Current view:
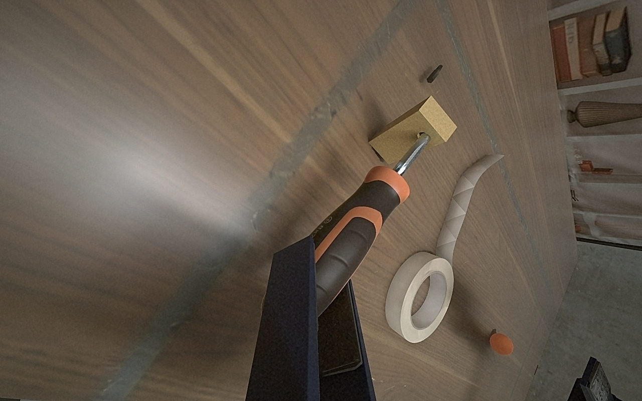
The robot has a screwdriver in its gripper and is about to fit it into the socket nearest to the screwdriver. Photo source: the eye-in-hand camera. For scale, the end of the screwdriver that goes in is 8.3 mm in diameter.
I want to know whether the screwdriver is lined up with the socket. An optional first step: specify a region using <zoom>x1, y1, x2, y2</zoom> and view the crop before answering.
<zoom>360, 90, 460, 190</zoom>
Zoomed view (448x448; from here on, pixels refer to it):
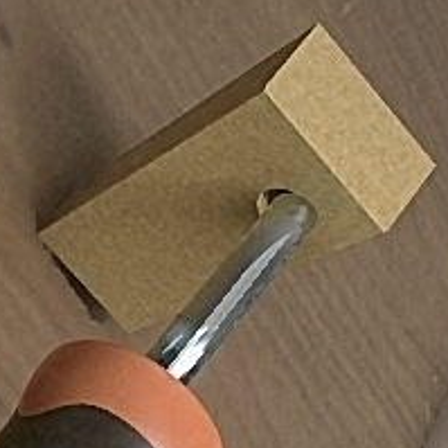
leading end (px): [295, 212]
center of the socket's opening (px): [283, 211]
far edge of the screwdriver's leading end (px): [284, 225]
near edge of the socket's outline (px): [296, 194]
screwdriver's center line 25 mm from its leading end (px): [216, 308]
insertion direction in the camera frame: [0.63, -0.72, 0.28]
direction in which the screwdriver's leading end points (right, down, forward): [0.64, -0.72, 0.27]
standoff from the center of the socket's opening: 2.1 mm
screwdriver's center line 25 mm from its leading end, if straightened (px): [218, 309]
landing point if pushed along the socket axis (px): [301, 204]
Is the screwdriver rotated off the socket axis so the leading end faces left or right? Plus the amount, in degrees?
1° right
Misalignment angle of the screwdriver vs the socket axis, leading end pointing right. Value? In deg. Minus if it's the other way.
1
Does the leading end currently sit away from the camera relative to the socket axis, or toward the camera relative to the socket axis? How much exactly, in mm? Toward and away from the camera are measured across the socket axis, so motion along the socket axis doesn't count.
3.6 mm toward
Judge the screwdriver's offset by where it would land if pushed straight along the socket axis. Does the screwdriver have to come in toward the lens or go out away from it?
out
